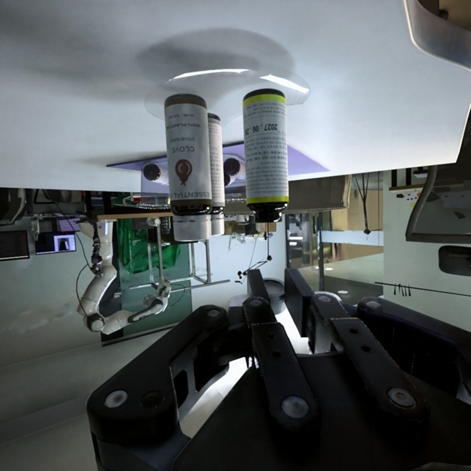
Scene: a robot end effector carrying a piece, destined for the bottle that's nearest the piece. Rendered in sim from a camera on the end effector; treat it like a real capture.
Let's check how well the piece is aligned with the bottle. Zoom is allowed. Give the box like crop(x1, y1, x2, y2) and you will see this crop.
crop(210, 200, 350, 340)
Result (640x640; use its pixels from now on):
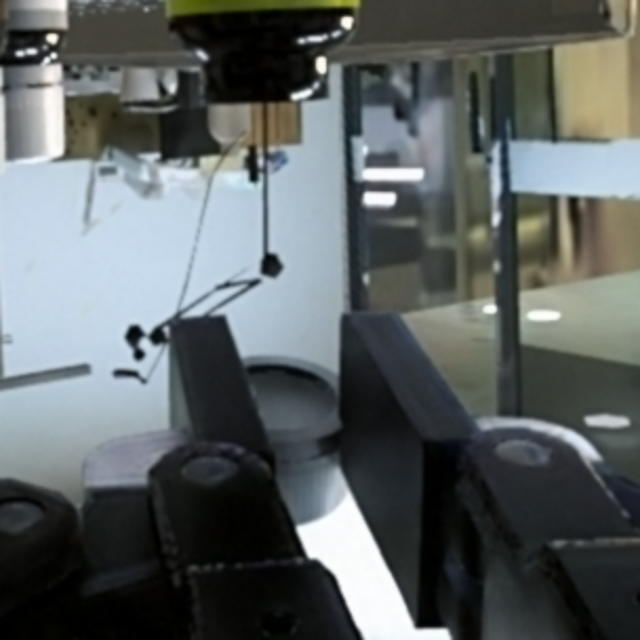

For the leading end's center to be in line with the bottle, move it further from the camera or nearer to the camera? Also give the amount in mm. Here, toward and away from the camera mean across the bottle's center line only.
Unclear from this view: probably between 13 mm nearer and 16 mm further. I'd look again from closer, or from another side.

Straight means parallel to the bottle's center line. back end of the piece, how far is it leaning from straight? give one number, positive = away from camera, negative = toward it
+17.1°

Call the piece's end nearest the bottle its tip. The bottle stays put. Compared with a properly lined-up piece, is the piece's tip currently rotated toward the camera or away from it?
The tip is rotated 17.1° toward the camera.

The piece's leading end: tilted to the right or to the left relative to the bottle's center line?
right

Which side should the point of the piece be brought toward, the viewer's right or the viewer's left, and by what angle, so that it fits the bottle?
The viewer's left, 3.8°
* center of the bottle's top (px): (265, 101)
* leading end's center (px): (274, 395)
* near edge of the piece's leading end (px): (274, 440)
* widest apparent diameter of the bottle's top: 128 px
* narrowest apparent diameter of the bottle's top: 5 px
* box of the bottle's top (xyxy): [201, 97, 330, 104]
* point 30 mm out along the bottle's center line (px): (273, 337)
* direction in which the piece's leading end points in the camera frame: [-0.01, -0.93, -0.37]
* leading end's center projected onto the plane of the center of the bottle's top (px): (263, 99)
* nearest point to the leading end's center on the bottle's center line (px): (276, 408)
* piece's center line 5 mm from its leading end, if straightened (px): (275, 432)
